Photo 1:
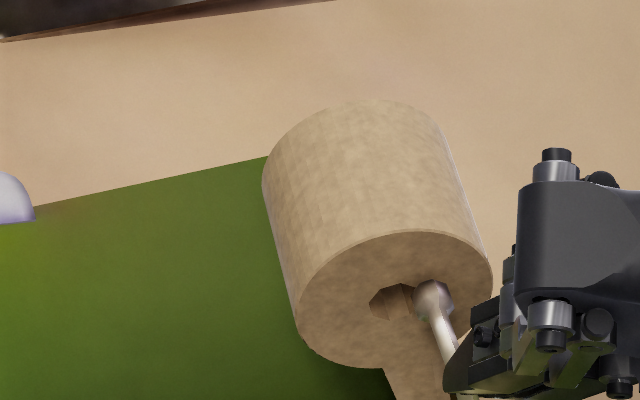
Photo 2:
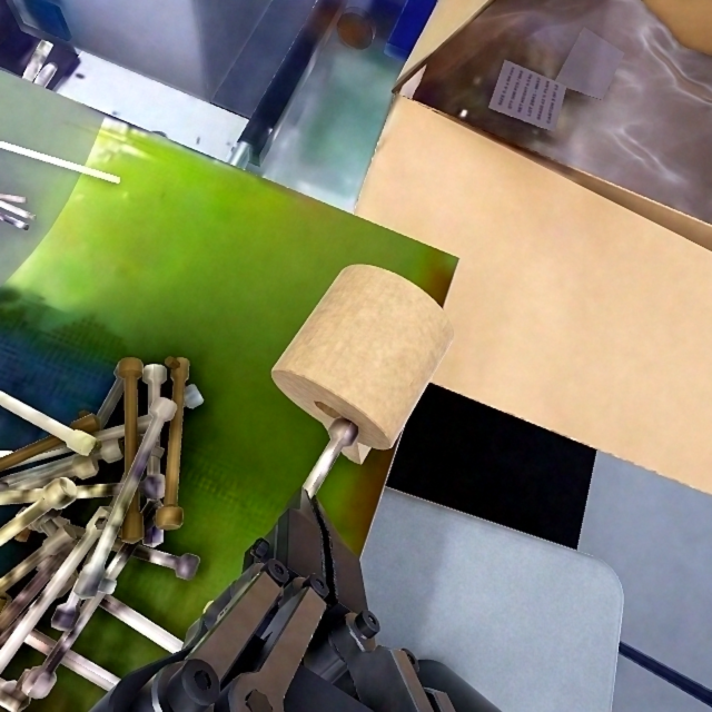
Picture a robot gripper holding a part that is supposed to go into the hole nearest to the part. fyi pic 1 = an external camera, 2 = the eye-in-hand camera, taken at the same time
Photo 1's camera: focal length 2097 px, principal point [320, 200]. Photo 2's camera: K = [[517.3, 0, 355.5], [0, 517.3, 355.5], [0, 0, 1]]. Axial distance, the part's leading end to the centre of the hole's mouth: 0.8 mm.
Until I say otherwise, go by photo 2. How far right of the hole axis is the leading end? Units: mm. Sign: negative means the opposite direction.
8.8
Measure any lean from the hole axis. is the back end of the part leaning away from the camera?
no
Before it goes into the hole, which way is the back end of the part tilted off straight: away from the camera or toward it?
The back end is tilted 4° toward the camera.
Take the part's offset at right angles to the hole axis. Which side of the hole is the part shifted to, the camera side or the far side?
The camera side, 4.1 mm.
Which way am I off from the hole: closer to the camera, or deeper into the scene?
Closer to the camera.
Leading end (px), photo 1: [428, 291]
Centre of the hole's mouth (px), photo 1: [395, 302]
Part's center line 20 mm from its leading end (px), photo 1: [447, 342]
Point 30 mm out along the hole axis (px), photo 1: [419, 384]
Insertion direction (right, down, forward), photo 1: [-0.19, -0.70, 0.69]
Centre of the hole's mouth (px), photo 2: [329, 411]
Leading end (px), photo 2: [348, 423]
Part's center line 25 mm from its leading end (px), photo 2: [315, 480]
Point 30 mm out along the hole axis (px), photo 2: [287, 477]
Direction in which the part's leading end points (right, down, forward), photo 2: [0.49, -0.78, 0.40]
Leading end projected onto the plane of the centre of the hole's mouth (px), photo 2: [350, 421]
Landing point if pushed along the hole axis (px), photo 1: [427, 289]
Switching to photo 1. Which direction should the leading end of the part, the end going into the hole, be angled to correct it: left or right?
right
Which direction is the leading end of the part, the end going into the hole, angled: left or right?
left
